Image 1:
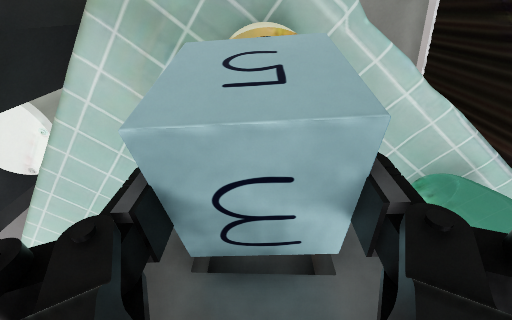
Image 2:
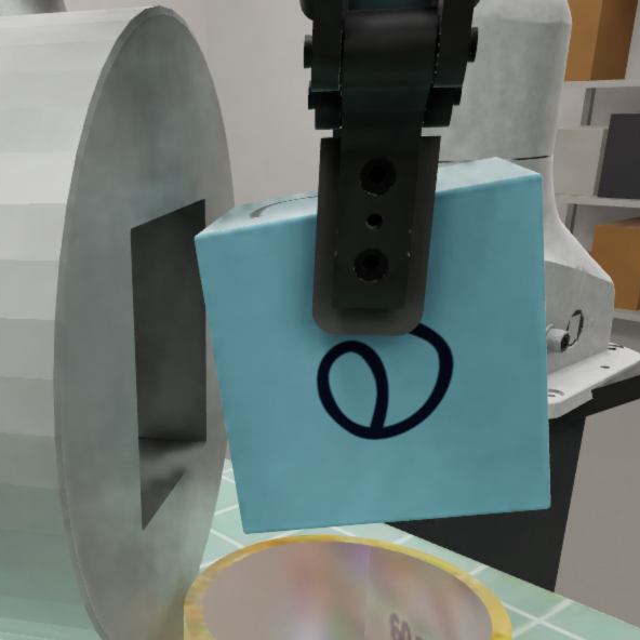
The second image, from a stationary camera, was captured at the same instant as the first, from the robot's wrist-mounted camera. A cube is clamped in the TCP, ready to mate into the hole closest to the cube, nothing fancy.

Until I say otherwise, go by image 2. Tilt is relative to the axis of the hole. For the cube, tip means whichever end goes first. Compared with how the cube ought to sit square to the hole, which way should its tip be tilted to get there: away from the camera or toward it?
Away from the camera
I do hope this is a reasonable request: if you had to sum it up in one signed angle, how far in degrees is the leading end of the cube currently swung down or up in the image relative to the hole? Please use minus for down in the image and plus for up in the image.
-10°
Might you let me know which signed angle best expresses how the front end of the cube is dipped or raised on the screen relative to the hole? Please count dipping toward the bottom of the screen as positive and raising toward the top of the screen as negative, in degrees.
+10°
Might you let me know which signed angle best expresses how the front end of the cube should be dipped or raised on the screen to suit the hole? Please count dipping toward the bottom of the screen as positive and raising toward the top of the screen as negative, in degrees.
-10°
